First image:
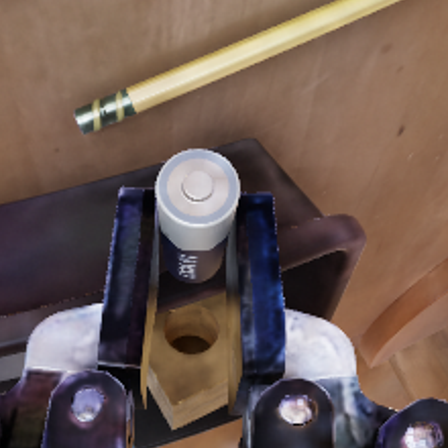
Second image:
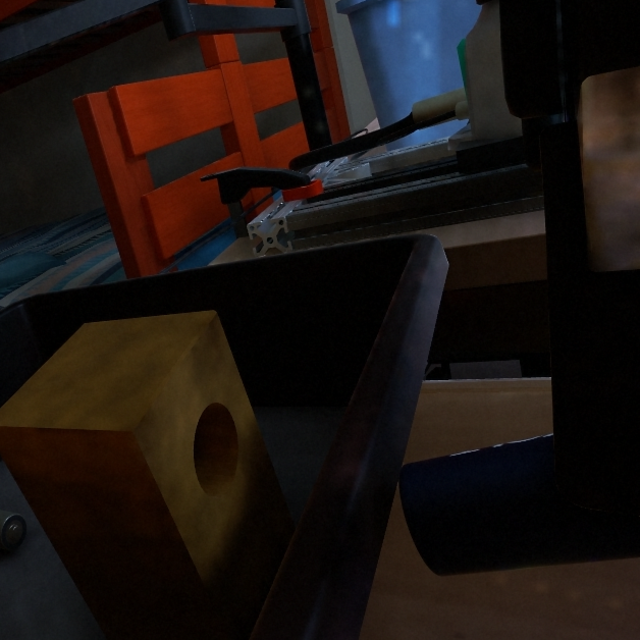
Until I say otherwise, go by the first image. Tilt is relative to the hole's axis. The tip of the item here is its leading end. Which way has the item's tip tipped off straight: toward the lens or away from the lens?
Away from the lens, by 16°.
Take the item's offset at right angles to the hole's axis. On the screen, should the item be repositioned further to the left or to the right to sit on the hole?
It should be repositioned further to the right.
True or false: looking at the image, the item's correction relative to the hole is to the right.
True
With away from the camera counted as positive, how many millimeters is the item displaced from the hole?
7.6 mm
